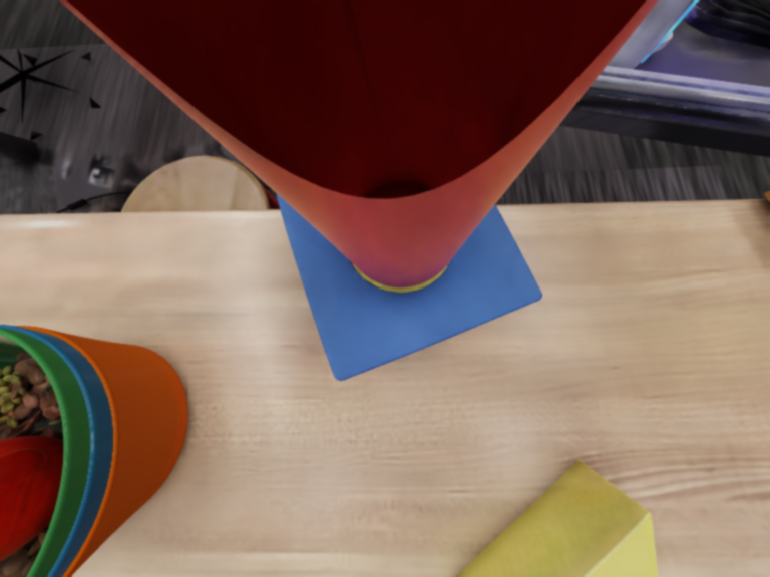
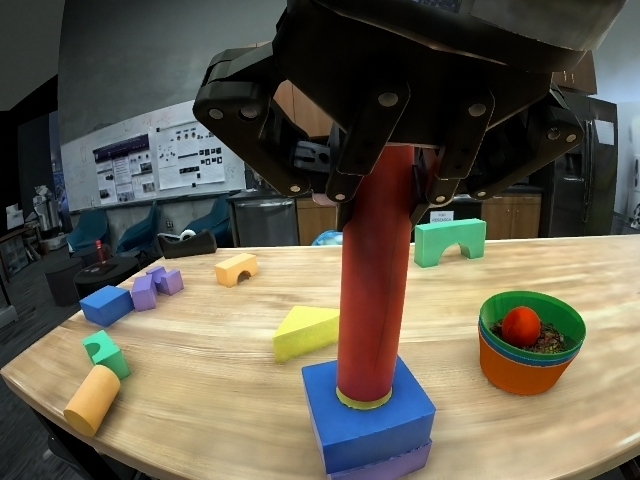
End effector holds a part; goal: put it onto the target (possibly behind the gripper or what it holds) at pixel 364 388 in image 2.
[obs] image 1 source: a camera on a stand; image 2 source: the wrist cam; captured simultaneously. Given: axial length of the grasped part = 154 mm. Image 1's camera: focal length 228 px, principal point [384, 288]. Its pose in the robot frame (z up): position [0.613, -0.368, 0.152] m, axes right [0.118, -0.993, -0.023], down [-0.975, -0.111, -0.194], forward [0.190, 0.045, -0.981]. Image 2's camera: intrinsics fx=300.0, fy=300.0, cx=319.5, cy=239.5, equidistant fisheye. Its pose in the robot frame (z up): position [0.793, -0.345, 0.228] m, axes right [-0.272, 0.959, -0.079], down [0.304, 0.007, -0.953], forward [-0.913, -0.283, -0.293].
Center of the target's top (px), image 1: [399, 240]
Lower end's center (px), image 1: [400, 232]
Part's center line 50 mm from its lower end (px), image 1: [384, 69]
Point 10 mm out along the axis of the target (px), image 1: [400, 227]
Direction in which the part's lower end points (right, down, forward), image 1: [0.10, 0.15, 0.98]
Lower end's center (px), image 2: [364, 383]
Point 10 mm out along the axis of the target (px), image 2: [364, 378]
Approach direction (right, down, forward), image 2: [0.08, 0.95, 0.29]
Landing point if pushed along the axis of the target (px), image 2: [364, 388]
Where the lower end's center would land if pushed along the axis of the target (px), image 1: [399, 239]
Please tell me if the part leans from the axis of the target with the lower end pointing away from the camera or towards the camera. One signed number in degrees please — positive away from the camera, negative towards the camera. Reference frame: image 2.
-3
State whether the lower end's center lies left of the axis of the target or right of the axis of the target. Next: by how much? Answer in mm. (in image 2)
Left, 0.2 mm
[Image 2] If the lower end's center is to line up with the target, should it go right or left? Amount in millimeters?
Right, 0.2 mm
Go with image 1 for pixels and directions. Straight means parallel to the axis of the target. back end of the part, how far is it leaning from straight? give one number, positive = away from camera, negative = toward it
-3°
